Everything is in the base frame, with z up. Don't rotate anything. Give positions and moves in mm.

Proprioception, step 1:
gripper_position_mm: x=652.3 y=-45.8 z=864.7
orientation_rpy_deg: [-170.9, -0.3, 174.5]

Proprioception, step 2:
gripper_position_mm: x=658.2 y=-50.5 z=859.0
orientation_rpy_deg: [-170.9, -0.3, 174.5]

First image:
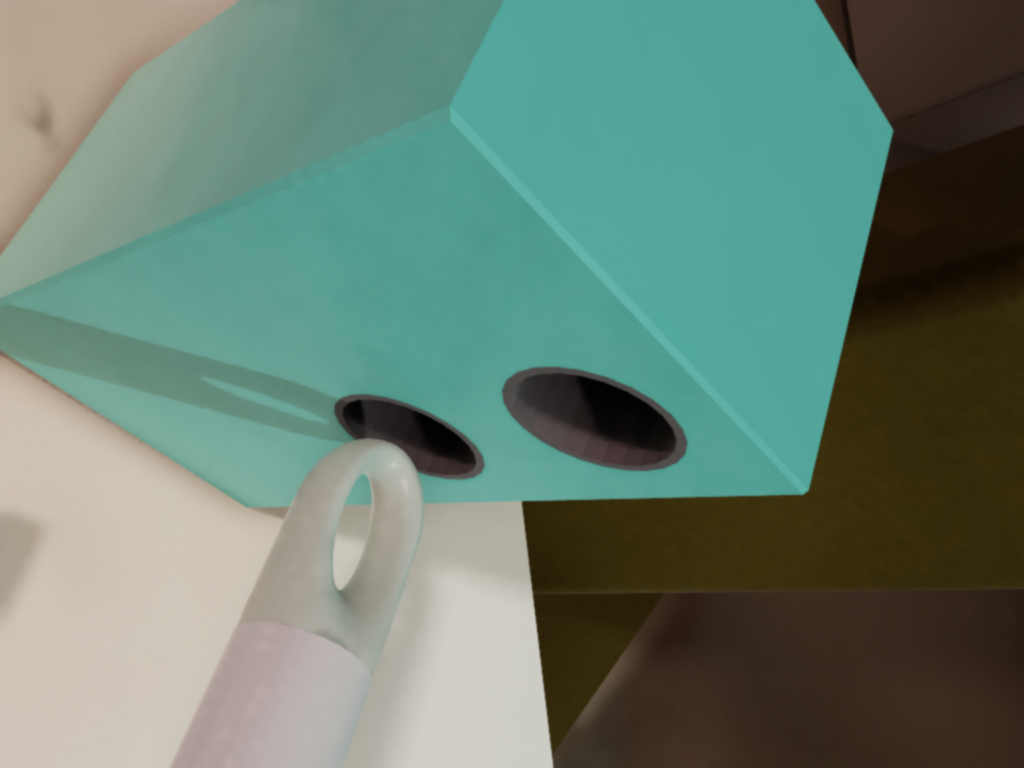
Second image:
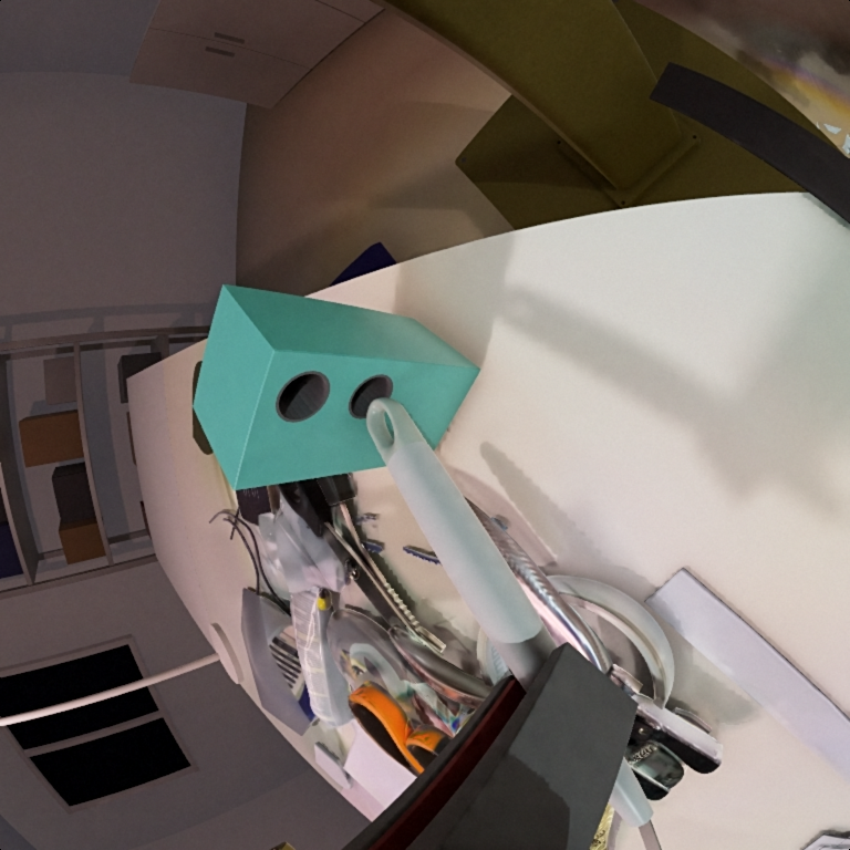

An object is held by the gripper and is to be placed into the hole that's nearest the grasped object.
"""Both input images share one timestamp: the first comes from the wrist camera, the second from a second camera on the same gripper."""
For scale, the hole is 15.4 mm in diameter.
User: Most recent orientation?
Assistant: [-170.9, -0.3, 174.5]

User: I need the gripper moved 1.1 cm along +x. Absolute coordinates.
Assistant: x=669.2 y=-50.5 z=859.0

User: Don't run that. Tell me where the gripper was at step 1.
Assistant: x=652.3 y=-45.8 z=864.7
